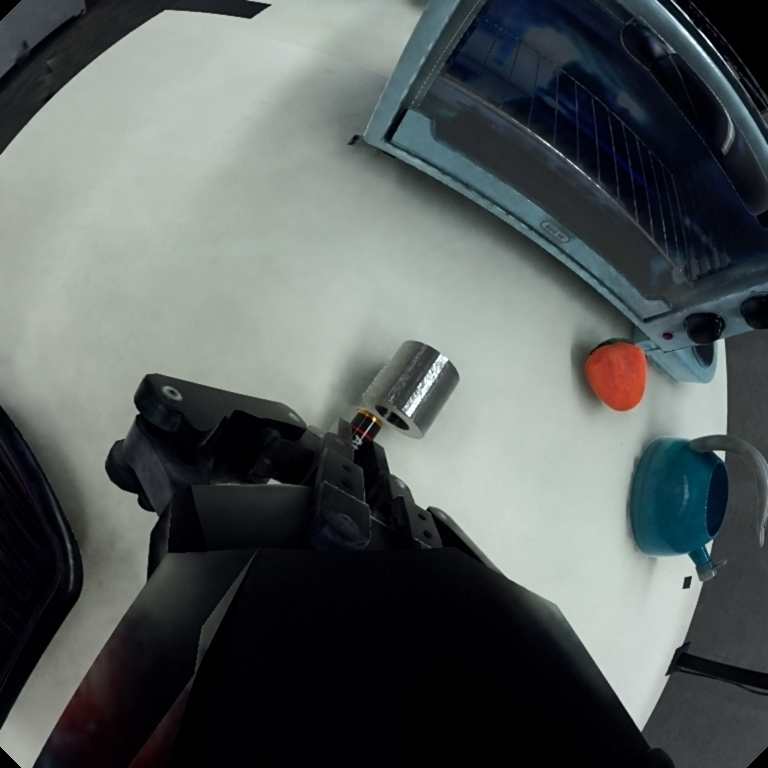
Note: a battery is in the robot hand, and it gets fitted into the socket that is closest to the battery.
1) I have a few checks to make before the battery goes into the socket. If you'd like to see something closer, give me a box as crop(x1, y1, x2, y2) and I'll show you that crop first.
crop(320, 360, 430, 470)
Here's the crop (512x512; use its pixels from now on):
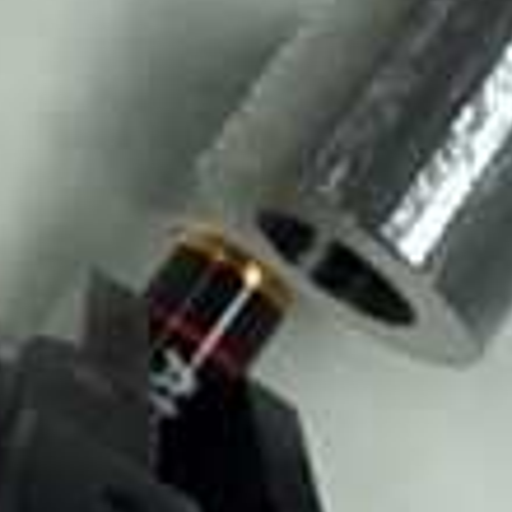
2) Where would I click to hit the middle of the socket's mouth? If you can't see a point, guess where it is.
(335, 270)
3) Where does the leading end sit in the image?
(240, 265)
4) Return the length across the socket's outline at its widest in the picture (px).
192 px
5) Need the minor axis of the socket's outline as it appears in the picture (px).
49 px
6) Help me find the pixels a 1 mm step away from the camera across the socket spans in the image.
2.5
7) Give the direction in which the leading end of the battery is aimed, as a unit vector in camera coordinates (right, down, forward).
[0.55, -0.77, 0.32]
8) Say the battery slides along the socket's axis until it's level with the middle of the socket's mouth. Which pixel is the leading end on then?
(264, 231)
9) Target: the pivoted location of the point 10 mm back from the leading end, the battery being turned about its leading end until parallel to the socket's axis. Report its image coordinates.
(184, 343)
